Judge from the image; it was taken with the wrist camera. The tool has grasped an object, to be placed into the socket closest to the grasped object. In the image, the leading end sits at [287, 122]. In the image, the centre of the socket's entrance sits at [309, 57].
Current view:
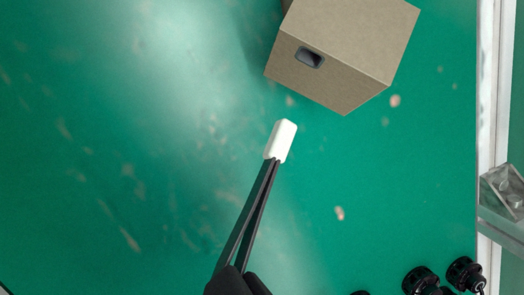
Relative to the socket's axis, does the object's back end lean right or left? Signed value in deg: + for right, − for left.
3.4

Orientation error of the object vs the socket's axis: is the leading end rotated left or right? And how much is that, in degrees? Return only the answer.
3.4° left

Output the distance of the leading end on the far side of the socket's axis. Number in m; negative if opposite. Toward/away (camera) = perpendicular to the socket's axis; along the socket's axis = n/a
0.0040

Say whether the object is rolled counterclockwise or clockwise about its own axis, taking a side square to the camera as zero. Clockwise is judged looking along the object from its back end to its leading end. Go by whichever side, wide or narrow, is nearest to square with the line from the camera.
Clockwise

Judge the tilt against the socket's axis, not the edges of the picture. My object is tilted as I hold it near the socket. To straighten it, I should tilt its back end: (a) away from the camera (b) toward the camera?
a

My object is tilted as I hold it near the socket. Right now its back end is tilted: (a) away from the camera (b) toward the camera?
b
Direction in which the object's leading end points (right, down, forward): [0.36, -0.89, 0.28]
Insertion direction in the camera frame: [0.42, -0.88, 0.21]
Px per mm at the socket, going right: 2.2
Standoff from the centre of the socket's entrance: 0.0307 m
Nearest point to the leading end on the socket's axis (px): [281, 116]
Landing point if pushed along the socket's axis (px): [314, 65]
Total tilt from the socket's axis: 5.3°
